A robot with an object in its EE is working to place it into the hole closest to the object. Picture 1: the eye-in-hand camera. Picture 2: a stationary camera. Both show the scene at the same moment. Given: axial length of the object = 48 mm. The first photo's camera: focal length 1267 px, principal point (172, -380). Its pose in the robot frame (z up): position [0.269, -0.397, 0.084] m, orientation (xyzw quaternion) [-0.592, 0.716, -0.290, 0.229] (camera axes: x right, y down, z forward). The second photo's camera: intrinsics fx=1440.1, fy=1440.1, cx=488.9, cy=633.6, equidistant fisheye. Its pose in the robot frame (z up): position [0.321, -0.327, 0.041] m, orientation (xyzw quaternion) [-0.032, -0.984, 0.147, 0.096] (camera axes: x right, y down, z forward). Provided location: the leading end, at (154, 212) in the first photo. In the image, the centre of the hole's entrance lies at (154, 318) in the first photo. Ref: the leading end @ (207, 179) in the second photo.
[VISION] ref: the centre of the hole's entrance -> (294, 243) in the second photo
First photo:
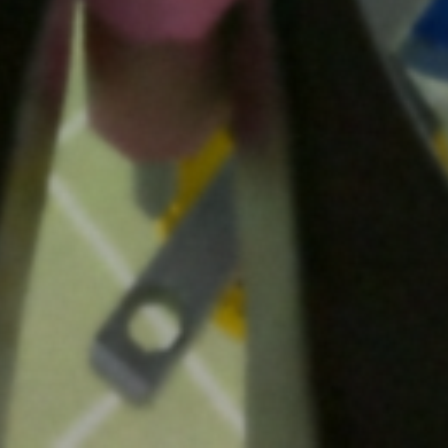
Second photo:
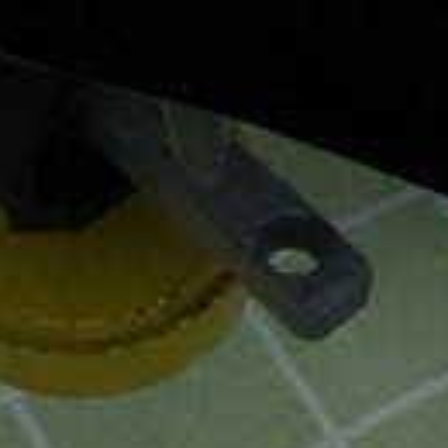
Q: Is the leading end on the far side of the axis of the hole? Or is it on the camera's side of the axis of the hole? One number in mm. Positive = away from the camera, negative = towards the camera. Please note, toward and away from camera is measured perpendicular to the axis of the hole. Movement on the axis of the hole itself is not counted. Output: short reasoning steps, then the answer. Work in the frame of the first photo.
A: The first photo: leading end at (154, 212), hole at (154, 318)
The second photo: leading end at (207, 179), hole at (294, 243)
Let g be the gap along the axis, d the offset away from the first photo's camera, and s the offset to the right in the first photo
s ≈ -0.3 mm
In the first photo it looks 10.9 mm out along the axis: 0.25 g + 0.97 d = 10.9
In the second photo it looks 5.3 mm out along the axis: 0.54 g + 0.07 d + 0.84 s = 5.3
Solving: g = 9.1 mm, d = 8.9 mm
Answer: 8.9
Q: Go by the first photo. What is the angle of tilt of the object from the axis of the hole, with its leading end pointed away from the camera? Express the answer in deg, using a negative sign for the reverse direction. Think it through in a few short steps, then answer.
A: Leading end at (154, 212)
30 mm back along its center line: (157, 73)
If it were straight, that would be at (155, 109)
The difference has a component of 36.6 px away from the camera
At about 9.63 px/mm, that's 36.6 / 9.63 = 3.8 mm
Its rear end leans asin(3.8 / 30) = 7° that way, so its leading end points towards the camera
Answer: -7
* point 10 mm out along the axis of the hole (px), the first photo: (155, 293)
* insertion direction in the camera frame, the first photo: [-0.02, 0.69, 0.73]
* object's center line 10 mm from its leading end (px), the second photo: (195, 113)
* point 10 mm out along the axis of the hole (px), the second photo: (301, 186)
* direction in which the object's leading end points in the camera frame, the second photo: [-0.05, 0.32, 0.95]
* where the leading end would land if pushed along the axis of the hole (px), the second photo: (206, 231)
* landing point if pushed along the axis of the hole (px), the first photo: (153, 238)
